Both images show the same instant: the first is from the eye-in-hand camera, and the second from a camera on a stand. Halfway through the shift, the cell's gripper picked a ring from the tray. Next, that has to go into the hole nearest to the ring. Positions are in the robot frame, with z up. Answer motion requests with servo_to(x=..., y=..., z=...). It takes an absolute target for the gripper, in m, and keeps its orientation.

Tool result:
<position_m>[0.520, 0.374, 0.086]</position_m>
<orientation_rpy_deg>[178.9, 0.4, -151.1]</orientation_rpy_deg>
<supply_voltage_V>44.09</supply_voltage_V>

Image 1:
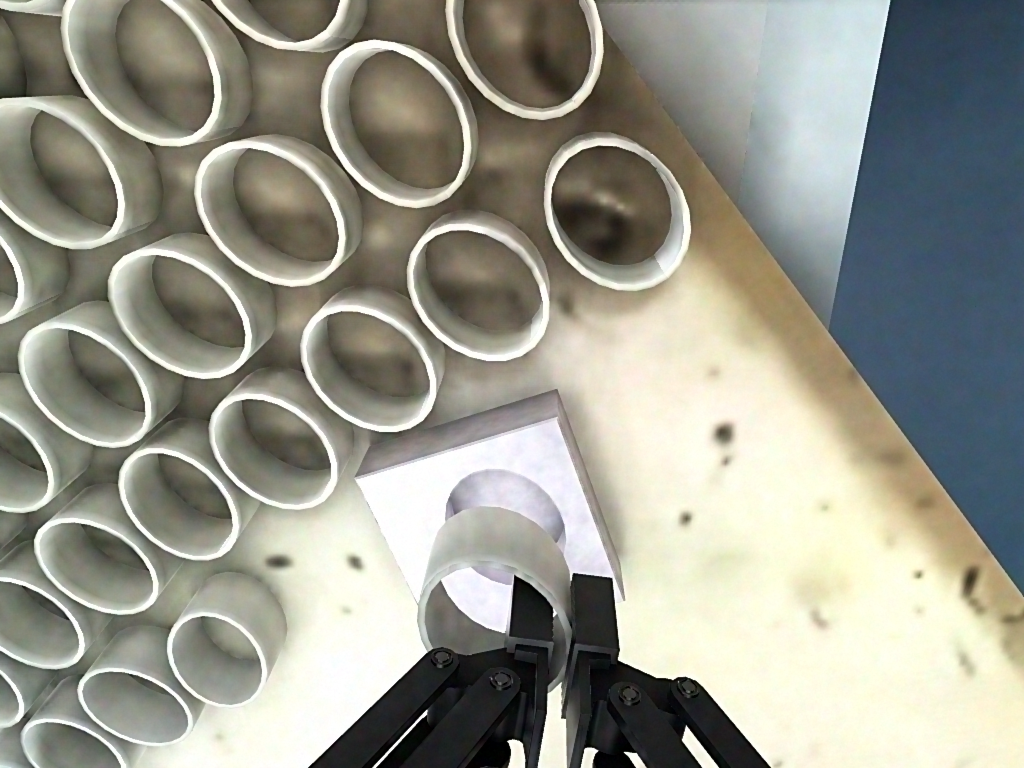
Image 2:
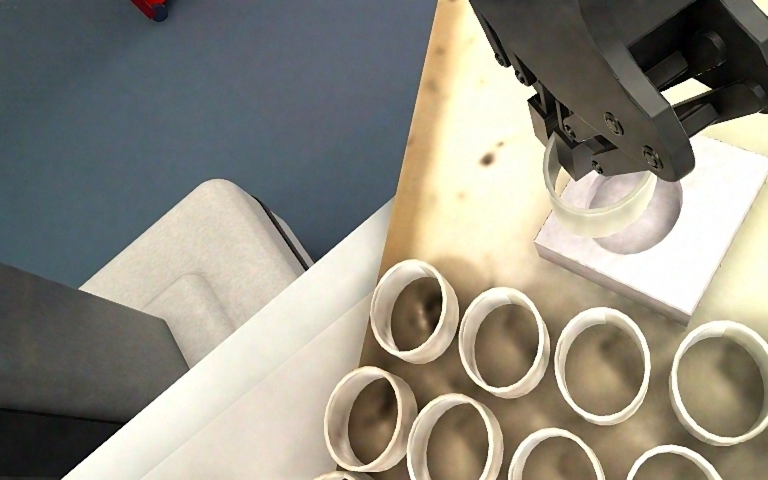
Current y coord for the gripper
0.374

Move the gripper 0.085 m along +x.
servo_to(x=0.605, y=0.374, z=0.086)

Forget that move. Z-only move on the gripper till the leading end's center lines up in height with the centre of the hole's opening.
servo_to(x=0.520, y=0.374, z=0.054)
